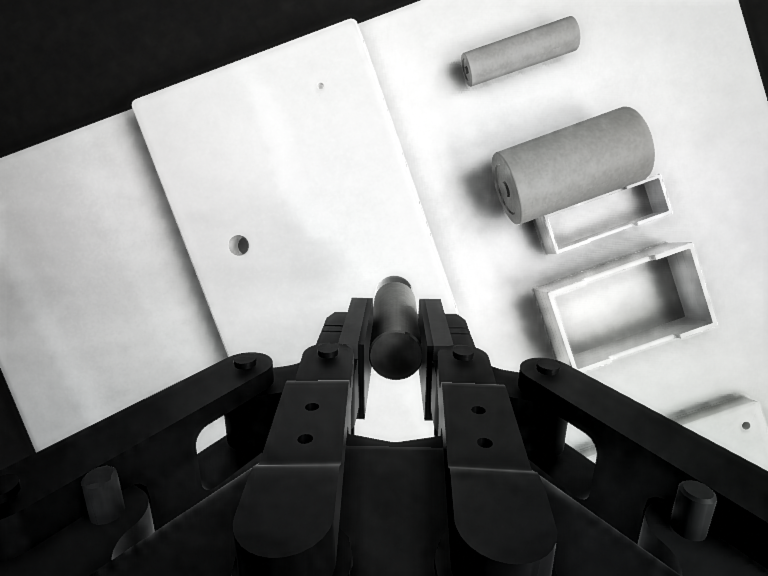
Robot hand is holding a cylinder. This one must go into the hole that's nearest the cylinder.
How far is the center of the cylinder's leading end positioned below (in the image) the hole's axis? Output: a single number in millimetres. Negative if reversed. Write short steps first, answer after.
Leading end at x=394, y=301, hole at x=394, y=294
Gap along the axis ≈ 30.3 mm
Pushed straight in, it lands at x=393, y=294
Its miss has a component of 0.3 px toward the top of the picture
Scale that way ≈ 2.22 px/mm
Offset = 0.3 / 2.22 = 0.1 mm
Answer: -0.1
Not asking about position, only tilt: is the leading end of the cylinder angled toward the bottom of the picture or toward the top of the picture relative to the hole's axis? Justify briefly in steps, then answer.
Leading end at x=394, y=301
30 mm back along its center line: x=395, y=330
If it were straight, that would be at x=396, y=310
The difference has a component of 20.4 px toward the bottom of the picture
At about 3.04 px/mm, that's 20.4 / 3.04 = 6.7 mm
Its back end leans asin(6.7 / 30) = 13° that way, so its leading end points toward the top of the picture
Answer: Up
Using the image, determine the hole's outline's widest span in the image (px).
38 px
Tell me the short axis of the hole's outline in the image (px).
37 px
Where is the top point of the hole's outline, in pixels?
x=394, y=275
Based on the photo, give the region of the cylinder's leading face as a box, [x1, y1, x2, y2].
[374, 281, 415, 320]
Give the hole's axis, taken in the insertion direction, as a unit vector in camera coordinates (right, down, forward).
[0.01, -0.08, 1.00]
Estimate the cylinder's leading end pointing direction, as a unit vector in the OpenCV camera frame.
[0.01, -0.30, 0.95]
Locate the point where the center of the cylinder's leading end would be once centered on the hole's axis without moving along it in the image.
x=395, y=301
